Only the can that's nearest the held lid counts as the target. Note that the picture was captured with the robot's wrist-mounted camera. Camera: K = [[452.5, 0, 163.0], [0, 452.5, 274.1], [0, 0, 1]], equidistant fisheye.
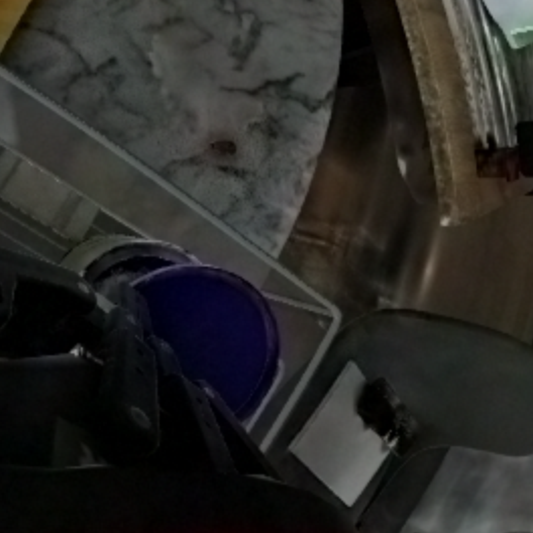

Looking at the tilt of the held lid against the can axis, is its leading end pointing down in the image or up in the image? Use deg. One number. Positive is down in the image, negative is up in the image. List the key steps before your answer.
Leading end at [182, 358]
10 mm back along its center line: [189, 368]
If it were straight, that would be at [192, 366]
The difference has a component of 2.2 px down in the image
At about 2.24 px/mm, that's 2.2 / 2.24 = 1.0 mm
Its rear end leans asin(1.0 / 10) = 6° that way, so its leading end points up in the image
Final answer: -6

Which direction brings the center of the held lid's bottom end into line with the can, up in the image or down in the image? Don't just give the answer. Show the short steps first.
Leading end at [182, 358], can at [146, 325]
Gap along the axis ≈ 37.4 mm
Pushed straight on, it lands at [152, 336]
Its miss has a component of 11.3 px down in the image
Scale that way ≈ 1.9 px/mm
Offset = 11.3 / 1.9 = 5.9 mm
Final answer: Up

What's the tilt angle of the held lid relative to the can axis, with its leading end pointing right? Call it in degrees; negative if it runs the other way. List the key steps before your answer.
Leading end at [182, 358]
10 mm back along its center line: [189, 368]
If it were straight, that would be at [192, 366]
The difference has a component of 2.8 px left
At about 2.21 px/mm, that's 2.8 / 2.21 = 1.3 mm
Its rear end leans asin(1.3 / 10) = 7° that way, so its leading end points right
Final answer: 7

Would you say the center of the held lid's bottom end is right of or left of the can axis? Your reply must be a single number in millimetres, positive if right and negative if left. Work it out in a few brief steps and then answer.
Leading end at [182, 358], can at [146, 325]
Gap along the axis ≈ 37.4 mm
Pushed straight on, it lands at [152, 336]
Its miss has a component of 6.8 px right
Scale that way ≈ 1.87 px/mm
Offset = 6.8 / 1.87 = 3.6 mm
Final answer: 3.6

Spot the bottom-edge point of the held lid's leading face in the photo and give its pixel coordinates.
[178, 439]

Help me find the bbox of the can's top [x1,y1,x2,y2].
[62, 239, 221, 403]

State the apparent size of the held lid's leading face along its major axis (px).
194 px

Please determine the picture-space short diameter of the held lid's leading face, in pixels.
168 px

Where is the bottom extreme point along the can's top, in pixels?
[147, 403]

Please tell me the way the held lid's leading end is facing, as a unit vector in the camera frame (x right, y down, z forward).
[-0.24, -0.25, 0.94]
